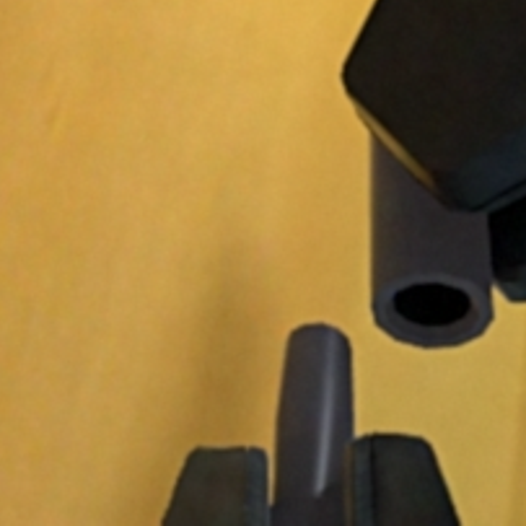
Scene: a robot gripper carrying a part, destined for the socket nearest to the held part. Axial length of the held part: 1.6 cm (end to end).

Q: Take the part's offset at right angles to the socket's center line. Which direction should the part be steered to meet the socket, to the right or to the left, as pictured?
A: It should be steered to the right.

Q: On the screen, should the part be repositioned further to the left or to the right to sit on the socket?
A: It should be repositioned further to the right.

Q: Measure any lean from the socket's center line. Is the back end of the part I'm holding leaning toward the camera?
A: Yes.

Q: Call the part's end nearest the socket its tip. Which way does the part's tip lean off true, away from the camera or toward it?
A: Away
